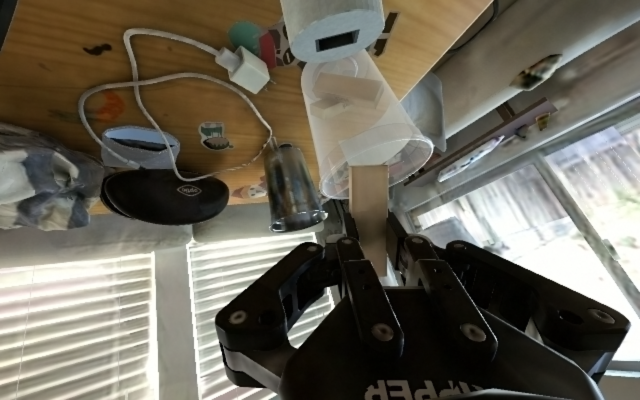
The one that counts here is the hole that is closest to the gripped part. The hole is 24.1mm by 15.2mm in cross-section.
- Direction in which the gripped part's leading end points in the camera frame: [-0.04, -0.98, -0.18]
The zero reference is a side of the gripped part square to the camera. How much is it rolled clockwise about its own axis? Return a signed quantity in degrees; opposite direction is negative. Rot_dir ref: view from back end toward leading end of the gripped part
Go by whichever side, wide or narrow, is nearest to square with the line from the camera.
12
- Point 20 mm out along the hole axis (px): [342, 73]
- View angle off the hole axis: 67 degrees
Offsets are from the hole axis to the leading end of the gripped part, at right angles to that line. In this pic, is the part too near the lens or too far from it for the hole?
Too near
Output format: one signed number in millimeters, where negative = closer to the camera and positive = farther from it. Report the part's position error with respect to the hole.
-15.9
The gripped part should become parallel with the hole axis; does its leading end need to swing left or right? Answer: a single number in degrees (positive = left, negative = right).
10
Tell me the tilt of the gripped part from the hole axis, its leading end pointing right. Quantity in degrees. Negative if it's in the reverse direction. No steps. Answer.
10
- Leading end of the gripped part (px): [367, 165]
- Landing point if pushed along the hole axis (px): [343, 26]
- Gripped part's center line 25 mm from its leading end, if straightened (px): [374, 202]
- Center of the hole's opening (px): [336, 41]
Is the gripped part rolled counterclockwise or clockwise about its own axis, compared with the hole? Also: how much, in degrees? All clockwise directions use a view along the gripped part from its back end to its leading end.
Clockwise, 2 degrees
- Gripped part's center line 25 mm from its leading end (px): [367, 203]
